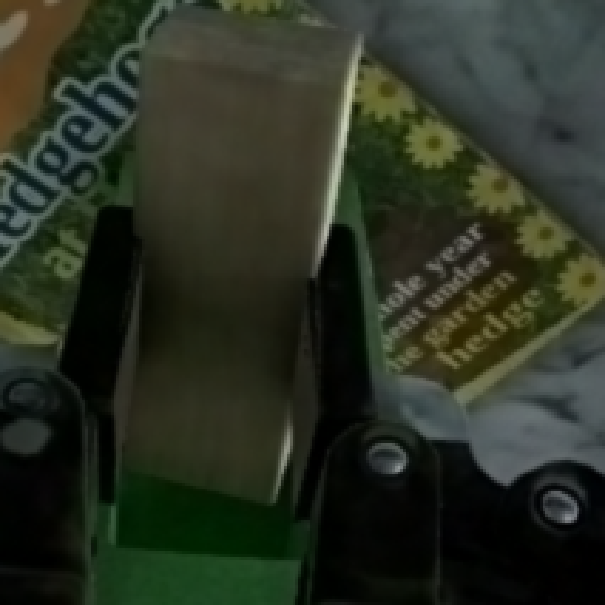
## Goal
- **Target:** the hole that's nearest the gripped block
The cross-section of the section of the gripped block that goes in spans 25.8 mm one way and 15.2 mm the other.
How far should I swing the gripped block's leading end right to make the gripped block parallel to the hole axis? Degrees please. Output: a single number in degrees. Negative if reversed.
-1
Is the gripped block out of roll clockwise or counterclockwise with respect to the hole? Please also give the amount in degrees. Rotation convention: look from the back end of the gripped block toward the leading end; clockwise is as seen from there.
clockwise, 14°
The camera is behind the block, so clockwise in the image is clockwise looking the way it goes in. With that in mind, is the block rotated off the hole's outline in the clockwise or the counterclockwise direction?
It's rotated off in the clockwise direction.
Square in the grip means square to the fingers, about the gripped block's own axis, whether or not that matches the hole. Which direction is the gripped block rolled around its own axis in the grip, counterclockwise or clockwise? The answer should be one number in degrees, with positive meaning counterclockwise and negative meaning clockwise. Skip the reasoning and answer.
-13
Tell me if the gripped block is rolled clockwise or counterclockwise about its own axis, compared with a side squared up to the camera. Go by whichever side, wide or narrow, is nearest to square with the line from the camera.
clockwise
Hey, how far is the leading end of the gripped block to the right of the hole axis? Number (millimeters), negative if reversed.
-1.0
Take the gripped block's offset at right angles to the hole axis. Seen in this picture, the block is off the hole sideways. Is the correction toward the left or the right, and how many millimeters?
Toward the right, 1.0 mm
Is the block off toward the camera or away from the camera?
away from the camera
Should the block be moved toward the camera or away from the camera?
toward the camera
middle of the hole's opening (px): (210, 504)
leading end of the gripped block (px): (209, 458)
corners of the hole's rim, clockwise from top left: (118, 450), (304, 462), (310, 560), (105, 548)
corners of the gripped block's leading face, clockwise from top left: (150, 411), (292, 443), (273, 508), (122, 471)
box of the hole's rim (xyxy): [105, 450, 310, 560]
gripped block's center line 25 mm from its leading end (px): (218, 348)
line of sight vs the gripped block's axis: 41°
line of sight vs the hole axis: 39°
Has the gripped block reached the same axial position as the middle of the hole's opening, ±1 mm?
yes
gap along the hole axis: 0.5 mm
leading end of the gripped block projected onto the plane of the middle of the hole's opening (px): (209, 460)
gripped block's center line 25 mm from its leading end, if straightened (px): (221, 348)
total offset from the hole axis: 9.6 mm
